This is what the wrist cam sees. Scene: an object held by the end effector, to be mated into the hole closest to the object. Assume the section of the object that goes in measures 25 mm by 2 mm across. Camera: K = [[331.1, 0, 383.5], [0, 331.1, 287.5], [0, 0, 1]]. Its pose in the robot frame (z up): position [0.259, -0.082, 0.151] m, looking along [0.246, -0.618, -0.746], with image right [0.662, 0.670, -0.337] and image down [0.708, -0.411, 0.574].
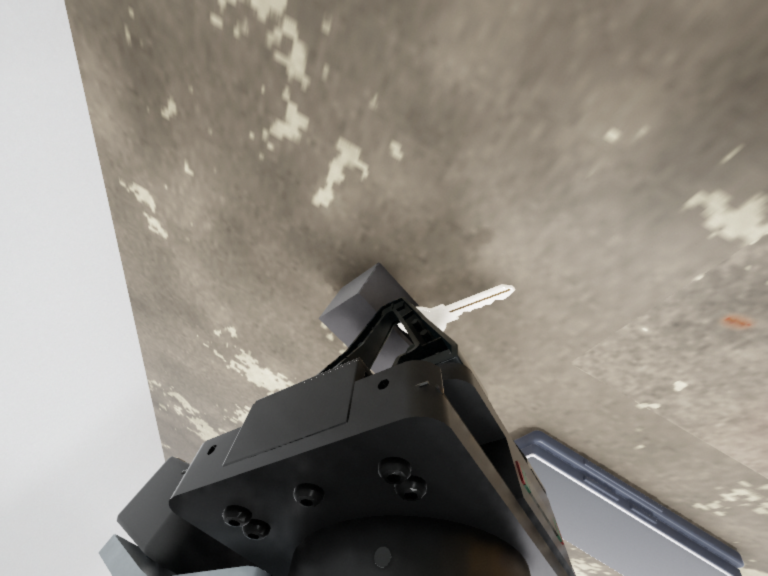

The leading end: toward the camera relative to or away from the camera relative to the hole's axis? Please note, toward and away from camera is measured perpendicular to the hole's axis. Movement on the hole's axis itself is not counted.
toward

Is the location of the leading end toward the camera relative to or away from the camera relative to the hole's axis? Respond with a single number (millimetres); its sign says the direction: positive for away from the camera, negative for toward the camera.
-6.9

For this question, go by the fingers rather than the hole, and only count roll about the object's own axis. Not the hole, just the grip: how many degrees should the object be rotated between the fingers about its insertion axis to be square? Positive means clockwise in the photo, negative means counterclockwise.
15°

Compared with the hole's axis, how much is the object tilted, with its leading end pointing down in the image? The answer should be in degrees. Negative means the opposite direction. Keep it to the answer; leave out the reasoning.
-3

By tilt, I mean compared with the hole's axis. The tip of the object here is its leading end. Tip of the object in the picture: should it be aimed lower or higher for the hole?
lower

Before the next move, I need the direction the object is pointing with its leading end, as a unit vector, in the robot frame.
[-0.05, -1.00, -0.03]

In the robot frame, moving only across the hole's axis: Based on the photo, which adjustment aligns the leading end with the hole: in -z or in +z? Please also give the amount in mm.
5.8 mm -z

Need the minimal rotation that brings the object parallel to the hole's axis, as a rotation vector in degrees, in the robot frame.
[-2, 0, 3]

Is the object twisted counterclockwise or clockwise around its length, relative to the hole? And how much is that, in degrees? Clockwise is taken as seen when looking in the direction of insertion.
17 degrees counterclockwise

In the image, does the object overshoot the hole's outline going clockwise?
No.

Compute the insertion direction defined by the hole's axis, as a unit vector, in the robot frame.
[0.00, -1.00, 0.00]

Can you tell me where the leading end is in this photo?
(402,329)

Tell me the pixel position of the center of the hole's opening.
(404,330)

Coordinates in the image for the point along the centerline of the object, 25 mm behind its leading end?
(441,314)

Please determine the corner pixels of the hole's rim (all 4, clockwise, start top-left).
(388,308), (422,343), (419,350), (385,315)

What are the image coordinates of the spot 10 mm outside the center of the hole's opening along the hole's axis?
(417,323)

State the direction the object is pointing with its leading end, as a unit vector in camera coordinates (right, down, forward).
[-0.69, 0.36, 0.63]

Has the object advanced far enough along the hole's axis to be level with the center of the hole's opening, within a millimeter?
no

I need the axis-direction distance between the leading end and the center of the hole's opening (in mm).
4.7

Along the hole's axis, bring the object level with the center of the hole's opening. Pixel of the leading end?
(396,332)
